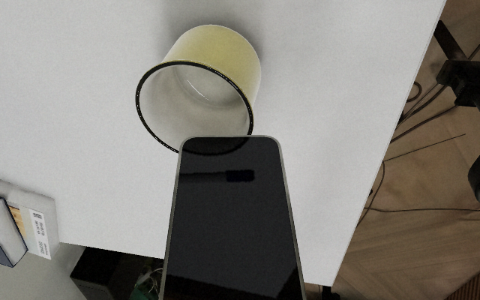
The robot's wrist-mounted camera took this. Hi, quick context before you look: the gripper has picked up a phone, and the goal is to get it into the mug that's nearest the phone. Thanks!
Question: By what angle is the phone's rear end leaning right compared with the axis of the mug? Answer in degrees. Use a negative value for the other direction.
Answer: 13
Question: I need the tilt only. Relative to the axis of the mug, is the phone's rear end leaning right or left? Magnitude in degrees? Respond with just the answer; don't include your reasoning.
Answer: right, 13°
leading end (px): (230, 138)
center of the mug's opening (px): (193, 117)
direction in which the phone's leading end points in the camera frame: [-0.03, -0.73, 0.68]
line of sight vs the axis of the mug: 42°
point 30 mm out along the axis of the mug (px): (181, 142)
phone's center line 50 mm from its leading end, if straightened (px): (214, 188)
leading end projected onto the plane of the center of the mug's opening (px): (233, 128)
